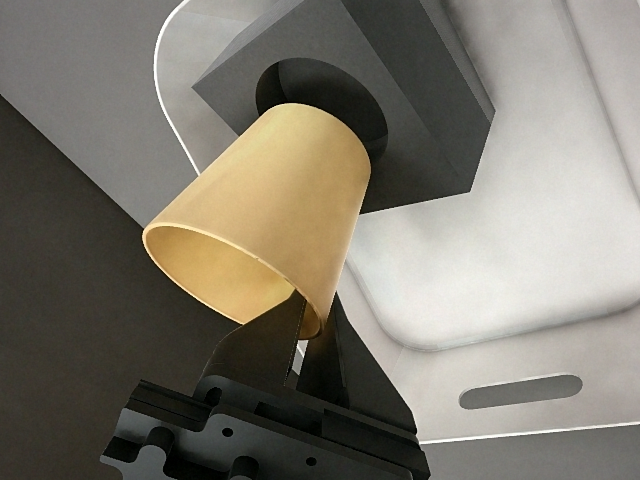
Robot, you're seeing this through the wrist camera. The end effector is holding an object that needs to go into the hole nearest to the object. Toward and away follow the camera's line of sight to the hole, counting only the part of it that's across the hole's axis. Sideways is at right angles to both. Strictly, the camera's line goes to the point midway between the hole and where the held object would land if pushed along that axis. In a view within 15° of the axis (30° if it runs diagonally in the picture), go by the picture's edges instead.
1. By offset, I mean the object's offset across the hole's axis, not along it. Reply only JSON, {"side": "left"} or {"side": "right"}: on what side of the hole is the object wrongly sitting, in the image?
{"side": "right"}

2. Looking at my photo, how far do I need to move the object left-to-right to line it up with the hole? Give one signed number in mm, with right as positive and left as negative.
-4.8 mm

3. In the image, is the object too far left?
No

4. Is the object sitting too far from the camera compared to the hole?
Yes
